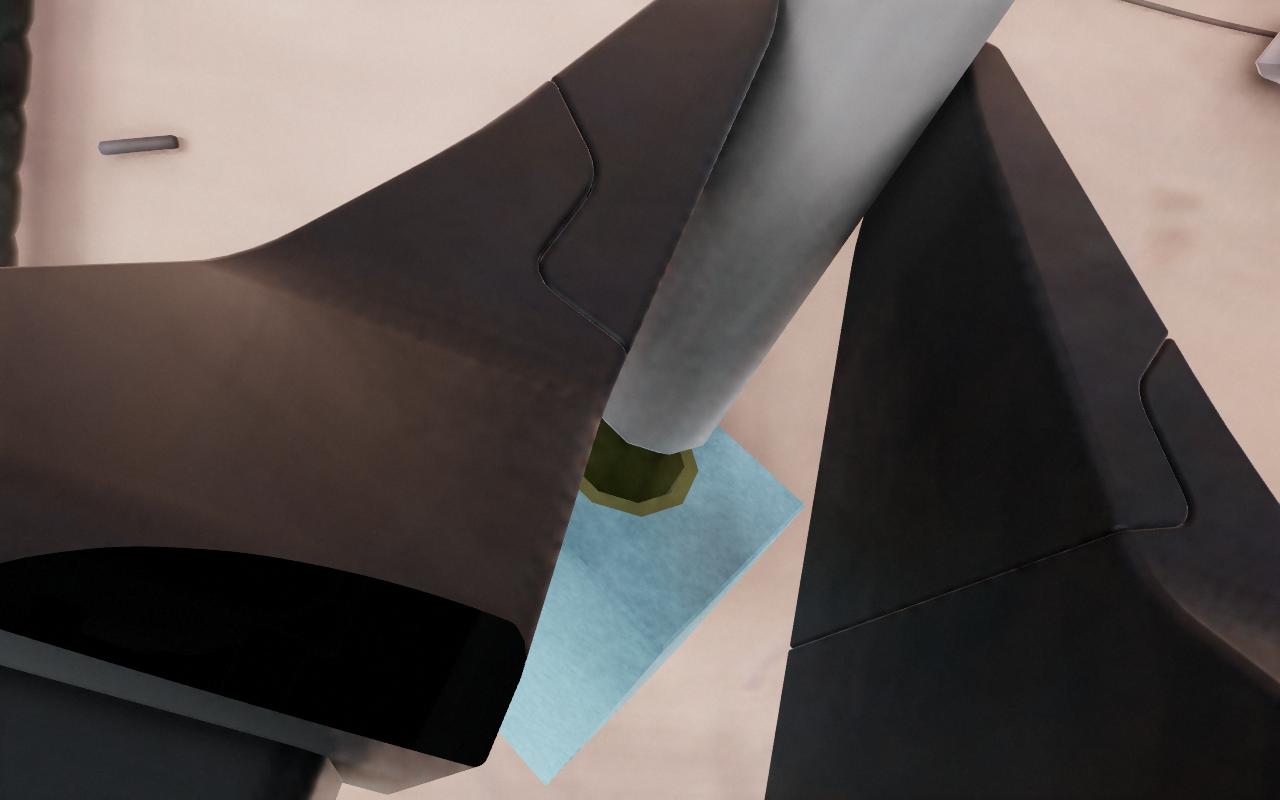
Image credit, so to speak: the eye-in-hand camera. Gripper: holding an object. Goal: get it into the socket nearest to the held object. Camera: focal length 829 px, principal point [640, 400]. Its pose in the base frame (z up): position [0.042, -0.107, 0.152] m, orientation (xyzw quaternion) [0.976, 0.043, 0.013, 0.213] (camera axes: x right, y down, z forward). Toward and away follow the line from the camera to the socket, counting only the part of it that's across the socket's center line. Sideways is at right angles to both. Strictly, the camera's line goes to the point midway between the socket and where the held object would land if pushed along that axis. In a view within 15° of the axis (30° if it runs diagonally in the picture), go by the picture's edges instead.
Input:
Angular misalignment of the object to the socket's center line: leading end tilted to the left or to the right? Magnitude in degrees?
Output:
Left, 1 degree
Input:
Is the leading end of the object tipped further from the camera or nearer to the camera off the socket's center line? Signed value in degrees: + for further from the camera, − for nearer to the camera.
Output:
1
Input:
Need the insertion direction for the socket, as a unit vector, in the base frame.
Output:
[-0.27, -0.89, -0.36]
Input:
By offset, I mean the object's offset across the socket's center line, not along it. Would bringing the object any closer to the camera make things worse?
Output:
Yes
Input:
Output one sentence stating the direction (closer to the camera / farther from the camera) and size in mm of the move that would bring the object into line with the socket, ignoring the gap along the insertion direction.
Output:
Move it 3 mm farther from the camera.
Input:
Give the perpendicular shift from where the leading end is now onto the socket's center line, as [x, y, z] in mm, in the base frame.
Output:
[0.9, 0.8, -2.5]
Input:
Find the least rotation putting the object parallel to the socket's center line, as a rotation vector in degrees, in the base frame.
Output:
[-1, 0, 0]
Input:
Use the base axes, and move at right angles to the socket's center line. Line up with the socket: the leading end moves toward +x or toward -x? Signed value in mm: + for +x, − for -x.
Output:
1
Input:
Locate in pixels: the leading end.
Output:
[646, 411]
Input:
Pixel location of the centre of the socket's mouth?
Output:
[624, 448]
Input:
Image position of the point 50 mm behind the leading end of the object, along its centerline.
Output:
[860, 48]
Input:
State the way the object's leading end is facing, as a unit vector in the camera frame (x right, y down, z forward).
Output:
[-0.36, 0.62, 0.70]
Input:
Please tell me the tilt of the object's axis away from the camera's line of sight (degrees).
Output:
45 degrees
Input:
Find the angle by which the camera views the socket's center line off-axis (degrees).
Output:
43 degrees
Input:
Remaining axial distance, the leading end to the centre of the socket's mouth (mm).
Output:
11 mm
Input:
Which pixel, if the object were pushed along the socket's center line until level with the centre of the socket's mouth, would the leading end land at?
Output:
[617, 461]
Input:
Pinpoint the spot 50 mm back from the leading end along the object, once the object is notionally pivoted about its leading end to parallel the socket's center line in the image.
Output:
[857, 42]
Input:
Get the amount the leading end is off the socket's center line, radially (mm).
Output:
3 mm
